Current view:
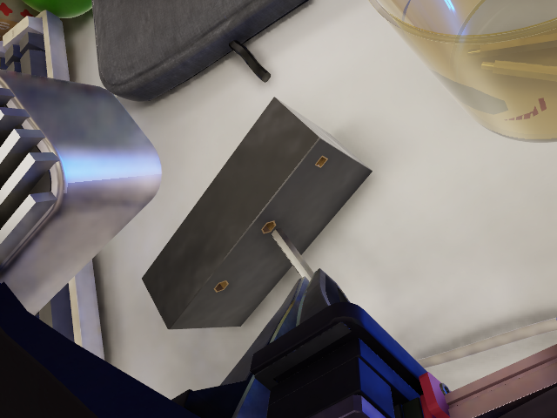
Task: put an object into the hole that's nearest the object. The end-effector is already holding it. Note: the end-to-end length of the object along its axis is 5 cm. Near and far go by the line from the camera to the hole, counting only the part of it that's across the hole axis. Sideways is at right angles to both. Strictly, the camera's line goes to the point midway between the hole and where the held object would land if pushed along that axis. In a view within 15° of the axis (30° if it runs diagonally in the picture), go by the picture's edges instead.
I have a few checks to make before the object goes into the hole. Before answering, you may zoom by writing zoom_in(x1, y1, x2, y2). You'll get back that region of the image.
zoom_in(230, 190, 330, 290)
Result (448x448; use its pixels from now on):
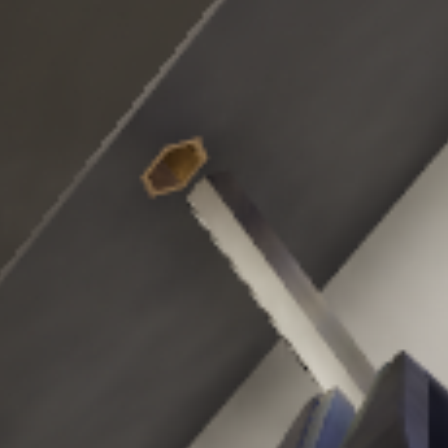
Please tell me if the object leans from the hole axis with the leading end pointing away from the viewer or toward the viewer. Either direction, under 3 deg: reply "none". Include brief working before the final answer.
If it were straight, the object would be seen about 59° from end-on
It's seen about 60° from end-on
Its rear end leans 60 - 59 = 1° away from the viewer, so its leading end points toward the viewer
Final answer: none
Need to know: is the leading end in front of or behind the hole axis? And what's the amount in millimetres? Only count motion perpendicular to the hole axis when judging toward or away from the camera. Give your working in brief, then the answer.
Leading end at x=209, y=189, hole at x=175, y=167
Gap along the axis ≈ 2.6 mm
Pushed straight in, it lands at x=194, y=171
Its miss has a component of 15.6 px away from the viewer
Scale that way ≈ 5.57 px/mm
Offset = 15.6 / 5.57 = 2.8 mm
Final answer: behind, 2.8 mm
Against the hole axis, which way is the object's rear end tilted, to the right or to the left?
left
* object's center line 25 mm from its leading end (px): x=353, y=387
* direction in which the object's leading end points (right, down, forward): [-0.51, -0.67, 0.54]
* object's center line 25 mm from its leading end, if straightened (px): x=364, y=376
